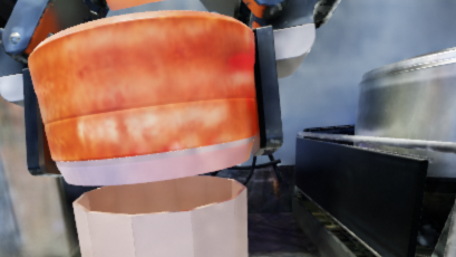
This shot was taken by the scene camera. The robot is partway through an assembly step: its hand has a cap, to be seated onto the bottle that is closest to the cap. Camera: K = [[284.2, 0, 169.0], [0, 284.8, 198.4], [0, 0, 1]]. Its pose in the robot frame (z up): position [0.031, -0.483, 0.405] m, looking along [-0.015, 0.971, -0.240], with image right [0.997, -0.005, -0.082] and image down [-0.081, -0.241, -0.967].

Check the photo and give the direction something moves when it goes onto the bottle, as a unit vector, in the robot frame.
[0.00, 0.00, -1.00]
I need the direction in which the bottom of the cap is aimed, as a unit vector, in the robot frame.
[0.04, 0.00, -1.00]
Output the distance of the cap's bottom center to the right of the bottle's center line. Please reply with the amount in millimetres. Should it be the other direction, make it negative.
0
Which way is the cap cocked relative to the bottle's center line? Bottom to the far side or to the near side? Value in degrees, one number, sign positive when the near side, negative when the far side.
0
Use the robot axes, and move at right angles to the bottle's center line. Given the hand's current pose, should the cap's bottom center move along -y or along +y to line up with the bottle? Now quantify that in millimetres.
3 mm +y
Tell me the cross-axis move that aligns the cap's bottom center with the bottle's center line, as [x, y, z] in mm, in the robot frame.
[-0.3, 3.0, 0.0]
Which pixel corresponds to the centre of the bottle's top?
[160, 190]
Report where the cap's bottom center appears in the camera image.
[158, 165]
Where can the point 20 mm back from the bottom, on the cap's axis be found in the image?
[150, 109]
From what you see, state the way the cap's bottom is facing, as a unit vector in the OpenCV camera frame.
[0.12, 0.96, 0.24]
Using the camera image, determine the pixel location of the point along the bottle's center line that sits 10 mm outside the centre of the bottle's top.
[157, 164]
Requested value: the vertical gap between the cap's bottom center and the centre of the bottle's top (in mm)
10
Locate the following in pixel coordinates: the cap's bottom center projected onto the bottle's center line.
[157, 164]
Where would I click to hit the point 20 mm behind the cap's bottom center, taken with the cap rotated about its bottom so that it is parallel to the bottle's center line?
[152, 109]
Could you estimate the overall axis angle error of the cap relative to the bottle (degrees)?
2
